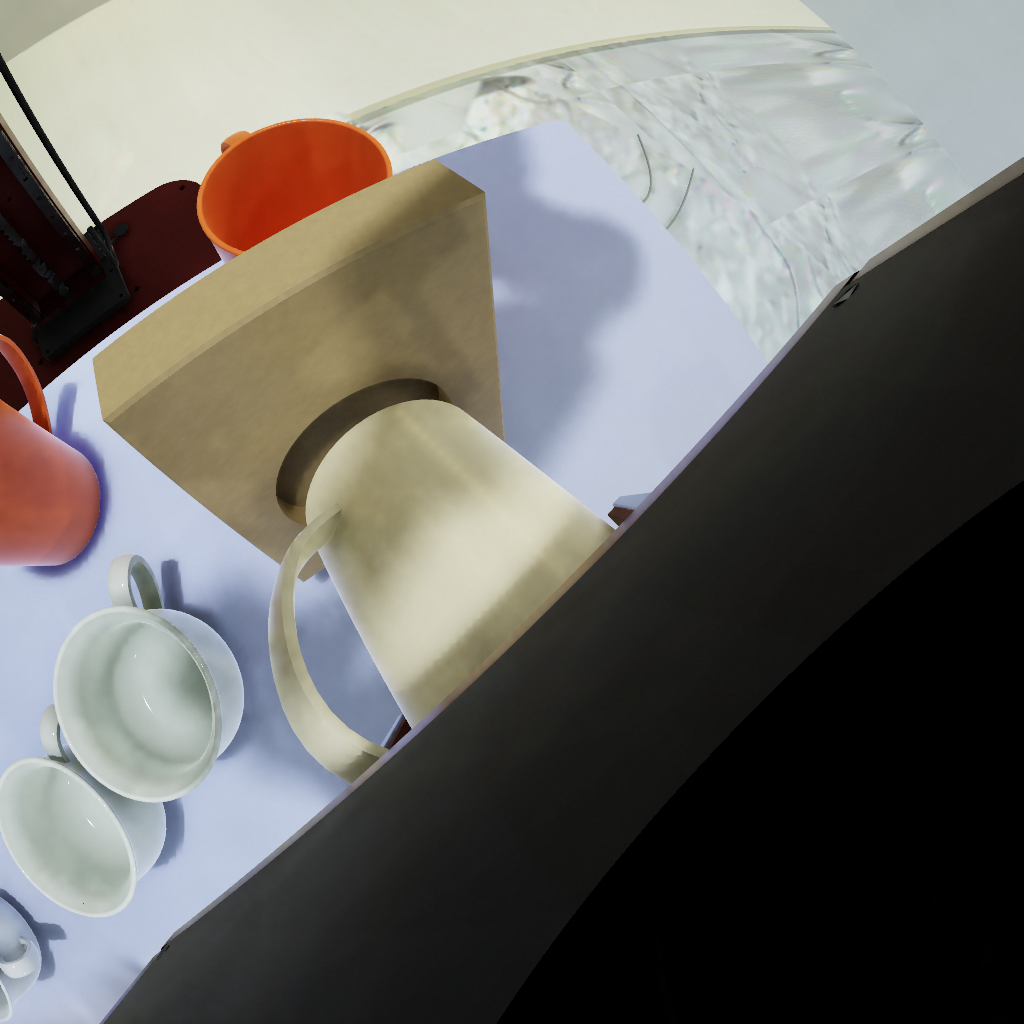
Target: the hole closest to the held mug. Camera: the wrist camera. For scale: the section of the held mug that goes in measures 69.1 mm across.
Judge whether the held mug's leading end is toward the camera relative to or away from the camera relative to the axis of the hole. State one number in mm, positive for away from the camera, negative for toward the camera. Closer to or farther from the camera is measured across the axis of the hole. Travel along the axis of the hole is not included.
2
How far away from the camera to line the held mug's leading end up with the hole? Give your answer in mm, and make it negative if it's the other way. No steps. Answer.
-2
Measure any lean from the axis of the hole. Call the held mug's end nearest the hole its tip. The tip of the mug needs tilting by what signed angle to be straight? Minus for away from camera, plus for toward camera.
+12.6°
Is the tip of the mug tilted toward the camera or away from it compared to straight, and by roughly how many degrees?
Away from the camera, 12.6°
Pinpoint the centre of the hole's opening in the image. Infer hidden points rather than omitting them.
x=369, y=459
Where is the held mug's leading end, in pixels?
x=398, y=487
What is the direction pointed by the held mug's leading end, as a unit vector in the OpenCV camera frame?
[-0.60, -0.61, 0.52]
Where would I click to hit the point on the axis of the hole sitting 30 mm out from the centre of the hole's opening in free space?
x=413, y=523
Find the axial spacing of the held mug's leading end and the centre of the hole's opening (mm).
15 mm
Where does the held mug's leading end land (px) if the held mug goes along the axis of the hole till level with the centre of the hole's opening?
x=377, y=457
